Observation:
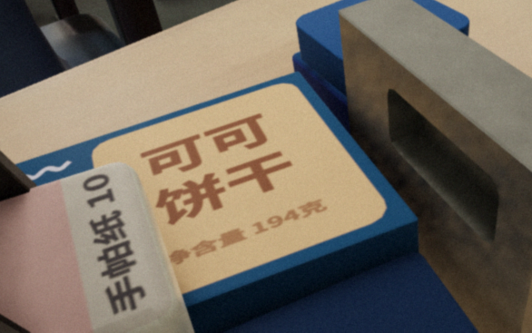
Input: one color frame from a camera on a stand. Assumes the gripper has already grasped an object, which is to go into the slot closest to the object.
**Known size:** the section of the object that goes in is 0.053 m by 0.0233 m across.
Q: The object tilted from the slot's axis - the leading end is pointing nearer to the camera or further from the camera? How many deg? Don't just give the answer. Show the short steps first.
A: If it were straight, the object would be seen about 92° from end-on
It's seen about 93° from end-on
Its rear end leans 93 - 92 = 1° further from the camera, so its leading end points nearer to the camera
So: 1° nearer
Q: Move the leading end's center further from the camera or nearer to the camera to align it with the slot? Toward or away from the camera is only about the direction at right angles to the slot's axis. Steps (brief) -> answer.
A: Leading end at [164, 248], slot at [436, 161]
Gap along the axis ≈ 81.1 mm
Pushed straight in, it lands at [436, 135]
Its miss has a component of 10.9 px nearer to the camera
Scale that way ≈ 1.55 px/mm
Offset = 10.9 / 1.55 = 7.0 mm
So: further
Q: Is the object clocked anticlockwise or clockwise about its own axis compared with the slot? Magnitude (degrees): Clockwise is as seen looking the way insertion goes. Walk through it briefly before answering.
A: Across its leading end, its midline runs from [142, 182] to [191, 330]
Matched to the slot, that would run from [145, 189] to [188, 323]
So it's rolled about 7° clockwise
So: 7° clockwise
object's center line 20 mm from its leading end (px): [86, 279]
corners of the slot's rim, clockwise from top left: [386, 83], [501, 185], [492, 250], [389, 143]
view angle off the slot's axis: 65°
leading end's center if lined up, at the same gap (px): [174, 272]
